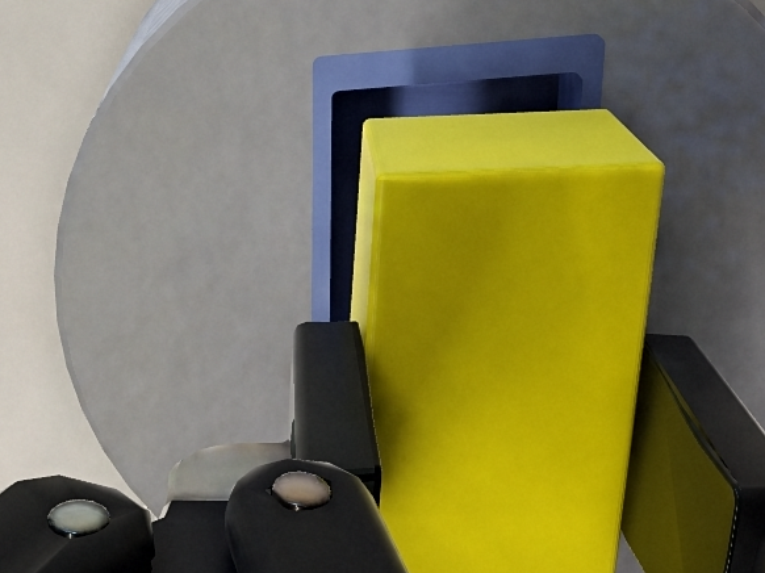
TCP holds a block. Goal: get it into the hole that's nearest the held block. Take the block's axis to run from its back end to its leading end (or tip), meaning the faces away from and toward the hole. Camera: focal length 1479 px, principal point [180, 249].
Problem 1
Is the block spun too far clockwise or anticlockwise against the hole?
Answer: clockwise
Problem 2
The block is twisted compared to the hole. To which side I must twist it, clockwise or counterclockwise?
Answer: Counterclockwise
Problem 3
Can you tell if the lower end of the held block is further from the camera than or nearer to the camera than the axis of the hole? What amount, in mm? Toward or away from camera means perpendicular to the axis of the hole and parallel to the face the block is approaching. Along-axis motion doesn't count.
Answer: nearer, 0.1 mm
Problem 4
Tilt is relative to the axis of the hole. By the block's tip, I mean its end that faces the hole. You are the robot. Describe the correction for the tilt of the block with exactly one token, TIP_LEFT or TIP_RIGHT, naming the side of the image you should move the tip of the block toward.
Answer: TIP_RIGHT
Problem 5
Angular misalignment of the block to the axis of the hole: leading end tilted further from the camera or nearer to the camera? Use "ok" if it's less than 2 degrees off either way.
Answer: further
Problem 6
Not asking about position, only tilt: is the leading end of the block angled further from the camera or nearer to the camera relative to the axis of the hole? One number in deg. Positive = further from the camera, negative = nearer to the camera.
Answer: 3.2
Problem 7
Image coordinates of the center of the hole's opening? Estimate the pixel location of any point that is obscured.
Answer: [447, 302]
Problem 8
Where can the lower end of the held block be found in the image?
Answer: [465, 341]
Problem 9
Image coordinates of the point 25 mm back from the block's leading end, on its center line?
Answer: [494, 424]
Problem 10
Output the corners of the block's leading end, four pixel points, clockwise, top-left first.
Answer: [363, 102], [610, 111], [557, 560], [334, 549]
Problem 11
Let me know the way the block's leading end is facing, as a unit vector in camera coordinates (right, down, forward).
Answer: [0.05, -0.31, 0.95]
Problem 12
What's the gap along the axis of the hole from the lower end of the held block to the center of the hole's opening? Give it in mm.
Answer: 12.7 mm
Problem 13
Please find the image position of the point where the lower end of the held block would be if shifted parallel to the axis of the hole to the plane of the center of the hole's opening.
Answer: [456, 300]
